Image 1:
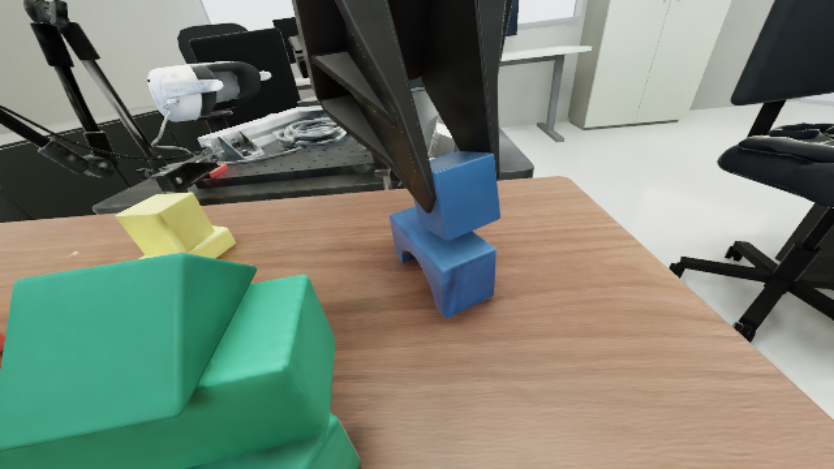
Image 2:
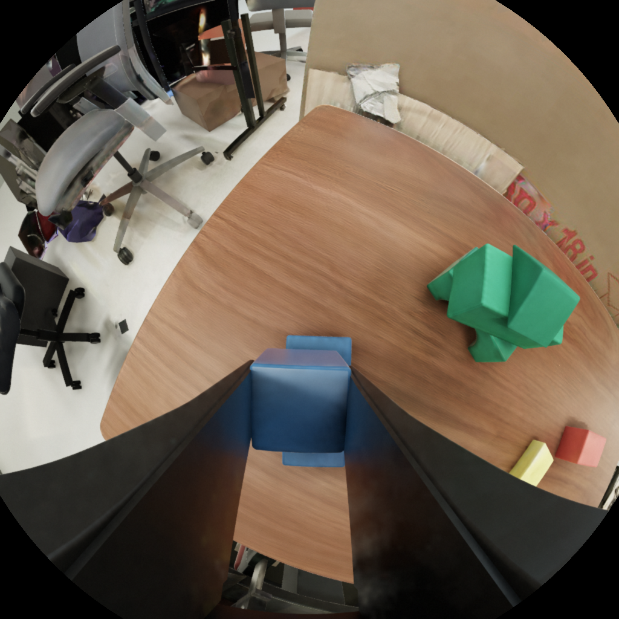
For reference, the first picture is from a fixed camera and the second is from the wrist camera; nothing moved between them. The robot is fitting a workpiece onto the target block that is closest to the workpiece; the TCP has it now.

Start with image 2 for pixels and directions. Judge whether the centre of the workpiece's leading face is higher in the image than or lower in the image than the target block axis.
Higher
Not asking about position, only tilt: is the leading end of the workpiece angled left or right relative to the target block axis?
Left
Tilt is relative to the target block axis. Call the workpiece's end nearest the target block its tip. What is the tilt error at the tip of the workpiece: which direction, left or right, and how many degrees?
Left, 2°
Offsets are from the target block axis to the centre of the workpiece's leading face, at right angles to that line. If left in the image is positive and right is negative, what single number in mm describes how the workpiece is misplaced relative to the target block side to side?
+7 mm
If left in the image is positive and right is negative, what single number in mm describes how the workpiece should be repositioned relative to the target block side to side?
-7 mm
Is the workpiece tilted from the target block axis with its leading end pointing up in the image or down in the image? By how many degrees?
Up, 11°
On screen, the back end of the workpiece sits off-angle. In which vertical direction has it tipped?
Down
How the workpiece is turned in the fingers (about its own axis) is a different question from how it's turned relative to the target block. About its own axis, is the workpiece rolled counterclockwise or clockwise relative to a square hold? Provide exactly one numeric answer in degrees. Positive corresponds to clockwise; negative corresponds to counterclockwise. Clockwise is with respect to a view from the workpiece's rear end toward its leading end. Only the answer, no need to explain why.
-1
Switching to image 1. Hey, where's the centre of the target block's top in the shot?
(435, 229)
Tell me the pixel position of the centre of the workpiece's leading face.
(458, 221)
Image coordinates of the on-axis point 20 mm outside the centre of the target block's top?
(433, 192)
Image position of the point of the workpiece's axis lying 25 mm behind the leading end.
(449, 170)
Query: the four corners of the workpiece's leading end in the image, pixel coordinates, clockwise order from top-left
(418, 224), (466, 206), (502, 218), (447, 242)
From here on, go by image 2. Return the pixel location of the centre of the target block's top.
(316, 405)
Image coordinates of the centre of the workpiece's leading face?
(300, 383)
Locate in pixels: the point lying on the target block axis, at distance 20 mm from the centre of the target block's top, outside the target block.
(317, 416)
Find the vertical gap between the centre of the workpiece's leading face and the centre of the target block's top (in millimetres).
6 mm
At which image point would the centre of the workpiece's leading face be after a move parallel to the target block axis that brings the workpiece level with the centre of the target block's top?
(301, 382)
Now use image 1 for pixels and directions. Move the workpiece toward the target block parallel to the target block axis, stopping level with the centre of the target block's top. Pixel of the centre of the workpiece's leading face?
(458, 233)
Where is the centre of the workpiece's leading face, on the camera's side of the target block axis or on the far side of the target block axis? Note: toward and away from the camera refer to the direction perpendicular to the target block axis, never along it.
Camera's side
